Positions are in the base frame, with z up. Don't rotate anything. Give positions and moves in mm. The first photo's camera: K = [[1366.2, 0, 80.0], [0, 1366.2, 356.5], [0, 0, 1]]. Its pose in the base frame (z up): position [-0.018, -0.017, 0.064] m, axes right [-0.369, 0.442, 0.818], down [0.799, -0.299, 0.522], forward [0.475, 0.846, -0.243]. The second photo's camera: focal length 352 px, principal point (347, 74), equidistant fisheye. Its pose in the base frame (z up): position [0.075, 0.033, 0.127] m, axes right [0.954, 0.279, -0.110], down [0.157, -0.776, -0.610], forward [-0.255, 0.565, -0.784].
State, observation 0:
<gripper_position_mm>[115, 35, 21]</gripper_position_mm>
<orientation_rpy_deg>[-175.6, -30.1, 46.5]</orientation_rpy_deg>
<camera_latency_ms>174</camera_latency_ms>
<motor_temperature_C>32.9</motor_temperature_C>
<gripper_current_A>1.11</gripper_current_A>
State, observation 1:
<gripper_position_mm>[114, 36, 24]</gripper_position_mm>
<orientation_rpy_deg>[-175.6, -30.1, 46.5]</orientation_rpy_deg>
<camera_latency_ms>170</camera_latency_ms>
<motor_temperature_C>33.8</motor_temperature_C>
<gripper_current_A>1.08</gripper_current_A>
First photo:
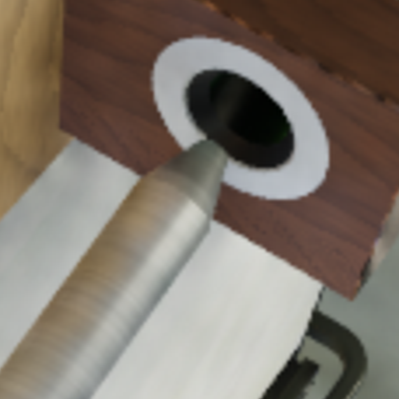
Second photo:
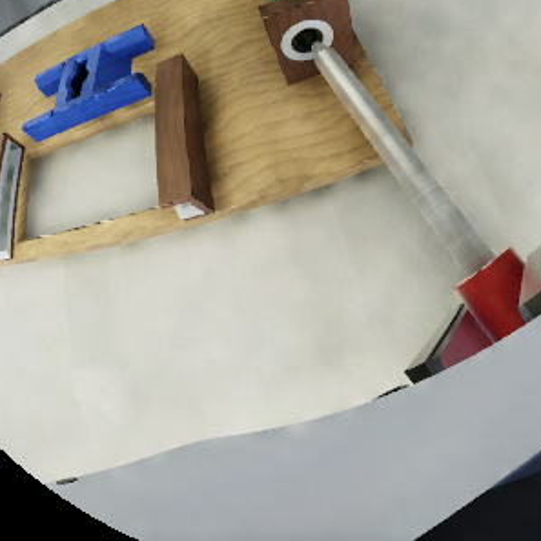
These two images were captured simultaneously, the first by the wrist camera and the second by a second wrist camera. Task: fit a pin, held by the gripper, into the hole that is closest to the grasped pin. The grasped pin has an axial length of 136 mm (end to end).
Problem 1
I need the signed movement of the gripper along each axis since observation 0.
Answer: [-1, 1, 3]
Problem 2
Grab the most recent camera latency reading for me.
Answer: 170 ms
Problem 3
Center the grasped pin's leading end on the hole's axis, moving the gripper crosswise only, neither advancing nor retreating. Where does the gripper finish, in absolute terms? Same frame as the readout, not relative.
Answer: [112, 34, 25]
